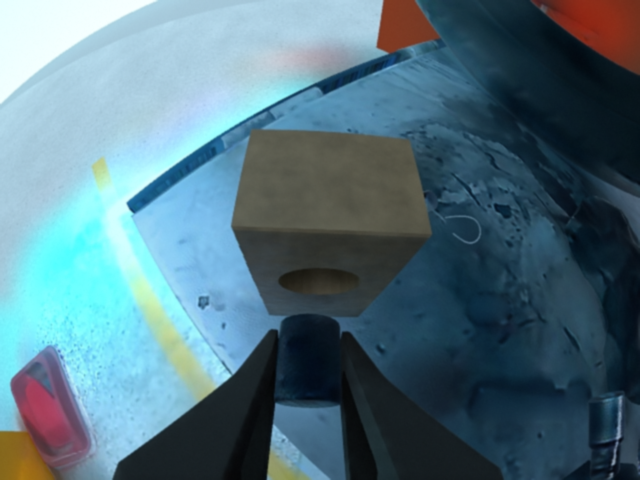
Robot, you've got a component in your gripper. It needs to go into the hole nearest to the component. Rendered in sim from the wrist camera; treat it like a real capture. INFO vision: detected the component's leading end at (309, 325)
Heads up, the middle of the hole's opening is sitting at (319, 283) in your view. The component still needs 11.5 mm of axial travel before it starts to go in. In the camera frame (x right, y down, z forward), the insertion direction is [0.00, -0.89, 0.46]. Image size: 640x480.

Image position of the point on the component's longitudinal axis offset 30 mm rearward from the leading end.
(307, 400)

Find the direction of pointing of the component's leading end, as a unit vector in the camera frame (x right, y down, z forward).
[0.01, -0.76, 0.65]

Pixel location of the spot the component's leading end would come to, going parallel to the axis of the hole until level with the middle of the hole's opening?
(310, 298)

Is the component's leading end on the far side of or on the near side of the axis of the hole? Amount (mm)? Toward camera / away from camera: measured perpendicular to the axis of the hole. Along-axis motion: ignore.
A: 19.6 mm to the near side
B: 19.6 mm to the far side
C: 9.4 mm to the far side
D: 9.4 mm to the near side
B

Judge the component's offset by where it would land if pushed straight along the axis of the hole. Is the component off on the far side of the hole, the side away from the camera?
Yes

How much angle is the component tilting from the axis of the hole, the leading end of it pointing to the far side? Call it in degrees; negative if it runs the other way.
13.3

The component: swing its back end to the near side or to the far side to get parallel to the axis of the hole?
Far side
